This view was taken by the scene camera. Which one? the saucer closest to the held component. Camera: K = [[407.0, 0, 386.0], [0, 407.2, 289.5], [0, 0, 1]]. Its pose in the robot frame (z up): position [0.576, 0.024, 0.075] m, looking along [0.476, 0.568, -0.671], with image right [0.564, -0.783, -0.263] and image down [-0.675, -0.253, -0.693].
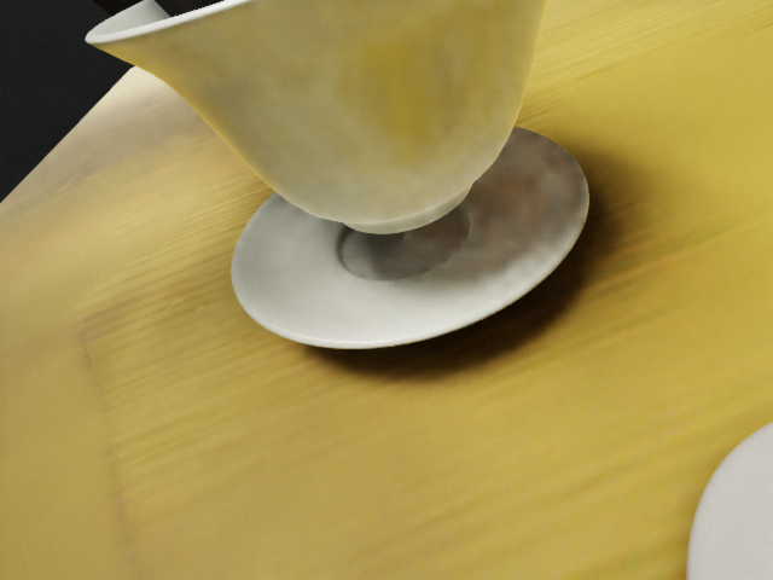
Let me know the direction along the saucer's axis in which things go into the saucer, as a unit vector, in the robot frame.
[0.00, 0.00, -1.00]
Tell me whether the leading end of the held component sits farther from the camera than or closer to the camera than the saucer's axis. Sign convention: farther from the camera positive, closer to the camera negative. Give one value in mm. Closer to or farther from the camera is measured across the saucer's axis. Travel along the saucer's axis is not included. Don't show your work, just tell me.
1.4
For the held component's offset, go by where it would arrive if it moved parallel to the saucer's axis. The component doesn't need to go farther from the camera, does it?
No, it doesn't.
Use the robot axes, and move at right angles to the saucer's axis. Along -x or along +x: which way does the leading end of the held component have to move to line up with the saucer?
-x
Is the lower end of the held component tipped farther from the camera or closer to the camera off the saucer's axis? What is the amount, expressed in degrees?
farther, 1°
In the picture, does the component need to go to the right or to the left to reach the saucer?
It needs to go to the left.
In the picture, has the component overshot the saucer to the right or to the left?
It has overshot to the right.
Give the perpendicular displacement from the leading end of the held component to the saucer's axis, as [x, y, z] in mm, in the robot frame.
[-3.1, 1.2, 0.0]
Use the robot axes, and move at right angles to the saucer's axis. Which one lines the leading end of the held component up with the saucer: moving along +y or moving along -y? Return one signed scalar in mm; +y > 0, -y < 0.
1.2
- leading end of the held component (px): [402, 189]
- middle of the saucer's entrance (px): [395, 204]
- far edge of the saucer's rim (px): [378, 139]
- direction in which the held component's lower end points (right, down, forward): [0.26, 0.67, 0.69]
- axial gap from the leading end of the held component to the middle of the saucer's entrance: 2.6 mm
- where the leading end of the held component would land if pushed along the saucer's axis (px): [405, 198]
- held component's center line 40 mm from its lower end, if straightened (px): [354, 12]
